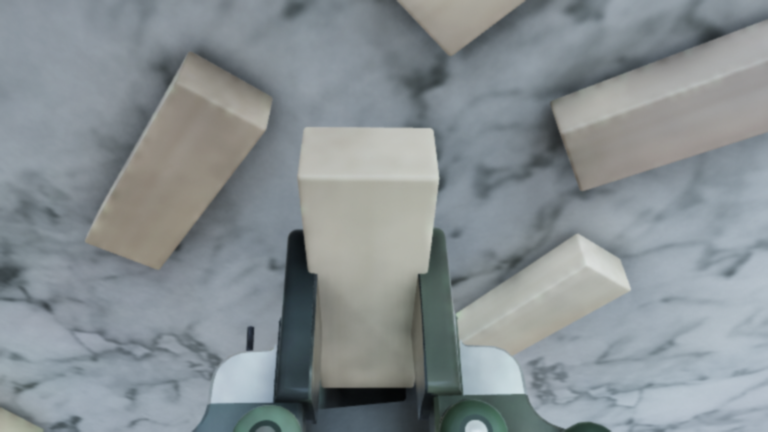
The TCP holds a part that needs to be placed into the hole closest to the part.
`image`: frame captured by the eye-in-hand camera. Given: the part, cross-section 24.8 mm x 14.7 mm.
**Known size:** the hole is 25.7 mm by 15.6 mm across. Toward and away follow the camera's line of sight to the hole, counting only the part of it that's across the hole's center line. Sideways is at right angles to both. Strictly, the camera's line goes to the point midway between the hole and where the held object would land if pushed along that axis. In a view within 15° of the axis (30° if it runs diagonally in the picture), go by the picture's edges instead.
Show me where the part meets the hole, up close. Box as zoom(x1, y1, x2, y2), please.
zoom(100, 42, 490, 432)
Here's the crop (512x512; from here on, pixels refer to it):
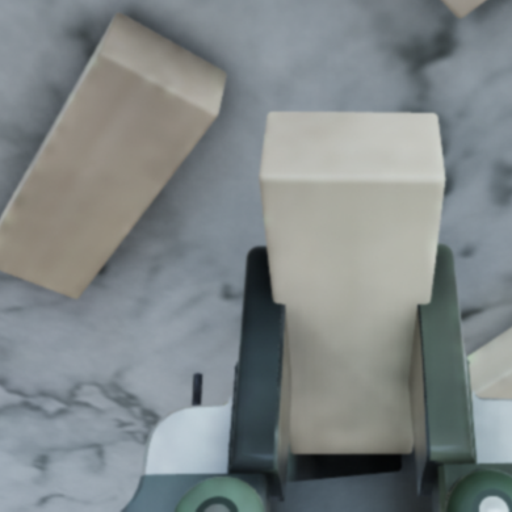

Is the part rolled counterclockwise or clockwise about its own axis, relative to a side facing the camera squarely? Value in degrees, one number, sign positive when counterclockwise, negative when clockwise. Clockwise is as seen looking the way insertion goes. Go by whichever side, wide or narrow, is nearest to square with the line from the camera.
0

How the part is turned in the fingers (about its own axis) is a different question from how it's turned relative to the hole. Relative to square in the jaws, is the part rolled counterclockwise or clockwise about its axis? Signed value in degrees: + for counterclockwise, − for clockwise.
-1

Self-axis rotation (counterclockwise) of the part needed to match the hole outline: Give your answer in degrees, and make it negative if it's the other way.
-1

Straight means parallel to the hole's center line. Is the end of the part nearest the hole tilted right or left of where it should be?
left

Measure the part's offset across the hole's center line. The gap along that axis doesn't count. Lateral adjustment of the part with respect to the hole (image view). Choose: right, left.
Left

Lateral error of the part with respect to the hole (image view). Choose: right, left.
Right

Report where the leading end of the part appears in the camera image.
[351, 423]

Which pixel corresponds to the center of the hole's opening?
[342, 442]

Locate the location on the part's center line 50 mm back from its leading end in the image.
[352, 264]

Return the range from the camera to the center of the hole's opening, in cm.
17.0 cm

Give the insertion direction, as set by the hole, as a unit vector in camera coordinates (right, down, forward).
[0.22, 0.66, 0.71]

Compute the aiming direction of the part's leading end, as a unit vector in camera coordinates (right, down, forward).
[-0.02, 0.70, 0.72]

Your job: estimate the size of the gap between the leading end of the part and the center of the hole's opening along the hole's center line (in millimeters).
6.9 mm

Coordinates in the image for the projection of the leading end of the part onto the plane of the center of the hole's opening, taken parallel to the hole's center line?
[359, 438]

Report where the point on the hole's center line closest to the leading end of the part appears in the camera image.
[334, 427]
